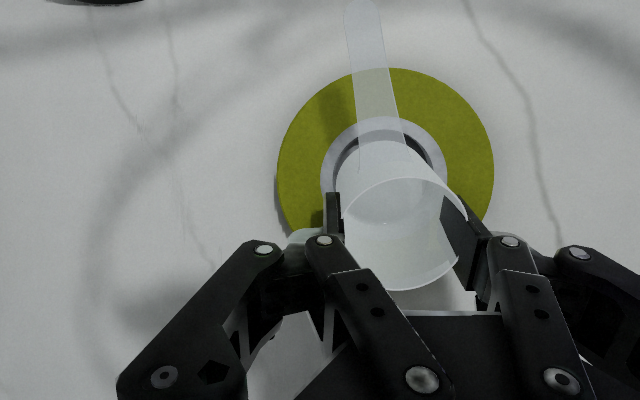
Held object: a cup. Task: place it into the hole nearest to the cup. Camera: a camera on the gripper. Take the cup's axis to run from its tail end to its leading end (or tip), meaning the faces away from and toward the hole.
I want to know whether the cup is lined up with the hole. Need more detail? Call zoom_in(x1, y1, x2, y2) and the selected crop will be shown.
zoom_in(260, 80, 460, 280)
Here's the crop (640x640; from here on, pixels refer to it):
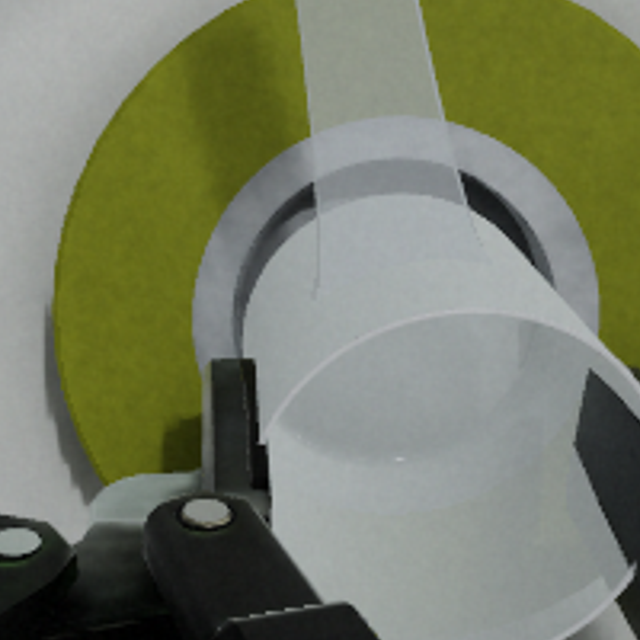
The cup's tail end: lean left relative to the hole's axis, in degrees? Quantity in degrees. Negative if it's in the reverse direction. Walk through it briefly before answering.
Leading end at (389, 334)
30 mm back along its center line: (426, 428)
If it were straight, that would be at (406, 377)
The difference has a component of 22.4 px right
At about 8.17 px/mm, that's 22.4 / 8.17 = 2.7 mm
Its tail end leans asin(2.7 / 30) = 5° that way, so its leading end points left
Final answer: -5
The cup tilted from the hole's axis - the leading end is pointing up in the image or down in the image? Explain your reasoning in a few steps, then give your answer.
Leading end at (389, 334)
30 mm back along its center line: (426, 428)
If it were straight, that would be at (406, 377)
The difference has a component of 52.0 px down in the image
At about 7.87 px/mm, that's 52.0 / 7.87 = 6.6 mm
Its tail end leans asin(6.6 / 30) = 13° that way, so its leading end points up in the image
Final answer: up
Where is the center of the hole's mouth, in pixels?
(393, 321)
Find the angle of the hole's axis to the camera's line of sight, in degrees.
11°
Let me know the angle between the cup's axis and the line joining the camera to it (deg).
25°
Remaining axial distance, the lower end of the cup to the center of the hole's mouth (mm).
Can't tell exactly when looking along the axis: about 3 to 23 mm. A look from the side would settle it.
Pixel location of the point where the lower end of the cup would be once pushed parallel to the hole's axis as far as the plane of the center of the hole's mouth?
(386, 324)
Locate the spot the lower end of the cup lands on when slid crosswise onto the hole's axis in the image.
(397, 331)
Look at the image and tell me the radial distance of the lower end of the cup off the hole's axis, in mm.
1.1 mm
